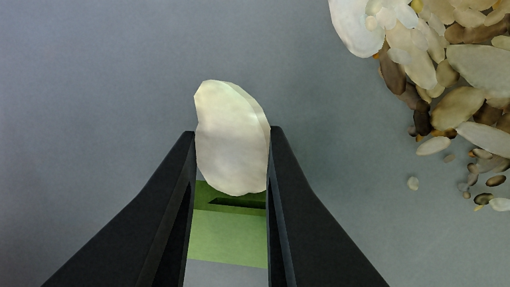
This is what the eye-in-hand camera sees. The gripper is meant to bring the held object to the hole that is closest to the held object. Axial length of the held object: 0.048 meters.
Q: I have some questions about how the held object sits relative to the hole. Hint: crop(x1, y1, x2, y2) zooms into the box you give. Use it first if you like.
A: crop(160, 40, 370, 250)
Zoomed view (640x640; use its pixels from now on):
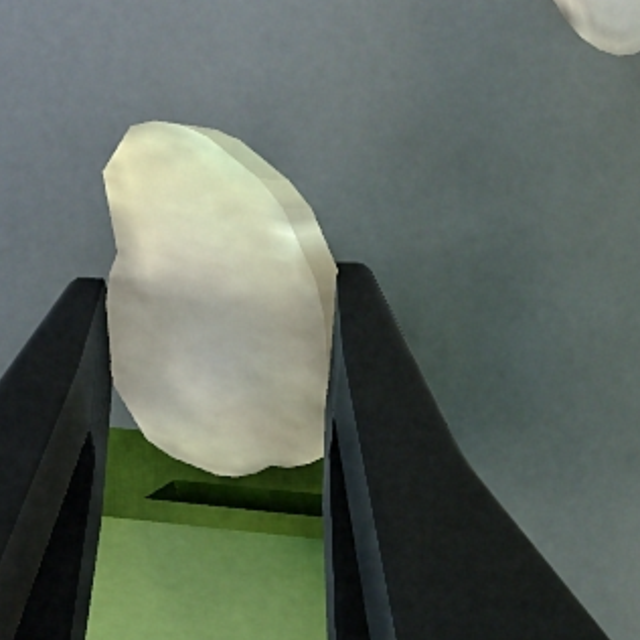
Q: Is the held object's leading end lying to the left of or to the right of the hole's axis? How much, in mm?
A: left, 1.6 mm
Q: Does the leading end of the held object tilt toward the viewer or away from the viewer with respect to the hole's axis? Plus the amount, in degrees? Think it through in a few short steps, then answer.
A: If it were straight, the held object would be seen about 40° from end-on
It's seen about 39° from end-on
Its rear end leans 40 - 39 = 1° toward the viewer, so its leading end points away from the viewer
So: away, 1 degree
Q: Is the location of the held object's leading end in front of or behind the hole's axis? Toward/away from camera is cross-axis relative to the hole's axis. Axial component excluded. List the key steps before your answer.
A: Leading end at [242, 472], hole at [260, 499]
Gap along the axis ≈ 1.7 mm
Pushed straight in, it lands at [243, 481]
Its miss has a component of 20.2 px away from the viewer
Scale that way ≈ 6.89 px/mm
Offset = 20.2 / 6.89 = 2.9 mm
So: behind
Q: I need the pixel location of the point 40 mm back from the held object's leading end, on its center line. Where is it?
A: [198, 192]
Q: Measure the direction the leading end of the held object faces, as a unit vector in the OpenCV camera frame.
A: [0.07, 0.72, 0.69]
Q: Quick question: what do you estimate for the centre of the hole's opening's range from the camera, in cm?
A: 13.8 cm
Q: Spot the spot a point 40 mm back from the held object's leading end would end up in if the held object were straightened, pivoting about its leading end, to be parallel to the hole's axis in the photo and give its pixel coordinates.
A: [197, 188]
